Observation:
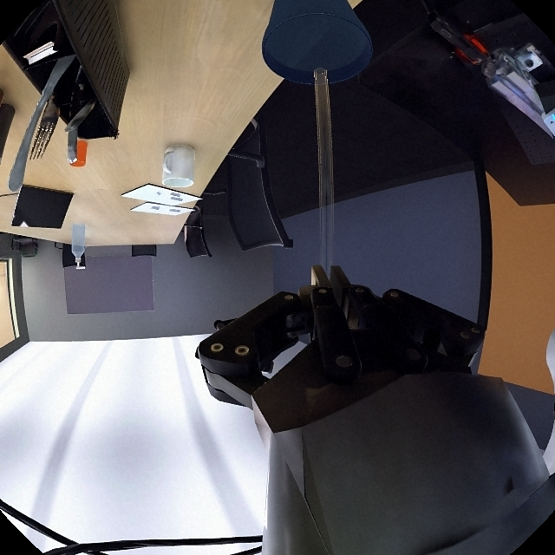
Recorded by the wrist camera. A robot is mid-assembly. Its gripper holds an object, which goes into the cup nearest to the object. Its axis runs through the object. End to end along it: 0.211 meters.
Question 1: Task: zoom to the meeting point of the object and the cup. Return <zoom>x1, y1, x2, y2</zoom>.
<zoom>210, 0, 410, 200</zoom>
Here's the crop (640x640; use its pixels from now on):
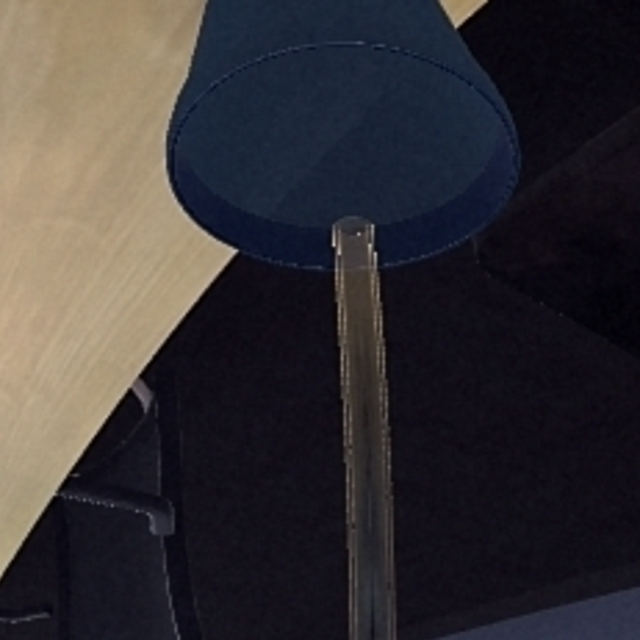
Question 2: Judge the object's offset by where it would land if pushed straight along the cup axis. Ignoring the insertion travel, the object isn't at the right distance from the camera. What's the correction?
Bring it closer to the camera.
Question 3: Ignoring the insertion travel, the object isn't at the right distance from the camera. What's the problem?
It's too far from the camera.
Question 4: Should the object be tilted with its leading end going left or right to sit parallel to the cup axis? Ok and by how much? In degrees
1° left
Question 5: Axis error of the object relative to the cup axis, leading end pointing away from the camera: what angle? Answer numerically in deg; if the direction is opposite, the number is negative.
-8
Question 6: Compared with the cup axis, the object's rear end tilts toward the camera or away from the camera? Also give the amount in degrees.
8° away
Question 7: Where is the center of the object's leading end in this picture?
[352, 226]
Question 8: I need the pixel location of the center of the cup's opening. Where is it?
[344, 171]
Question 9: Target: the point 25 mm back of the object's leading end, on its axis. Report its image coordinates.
[359, 309]
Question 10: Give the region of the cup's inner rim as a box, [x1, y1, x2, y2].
[173, 48, 513, 267]
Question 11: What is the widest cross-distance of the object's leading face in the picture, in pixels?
41
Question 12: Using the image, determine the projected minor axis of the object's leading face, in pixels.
21
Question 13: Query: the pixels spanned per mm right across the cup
4.2
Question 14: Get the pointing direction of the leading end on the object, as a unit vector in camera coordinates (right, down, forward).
[-0.01, -0.98, -0.20]
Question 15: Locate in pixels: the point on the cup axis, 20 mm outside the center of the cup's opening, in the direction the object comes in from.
[351, 224]
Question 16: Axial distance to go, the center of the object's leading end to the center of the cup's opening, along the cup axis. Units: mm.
17.0 mm
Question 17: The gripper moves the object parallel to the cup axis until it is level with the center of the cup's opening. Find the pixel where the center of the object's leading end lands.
[347, 181]
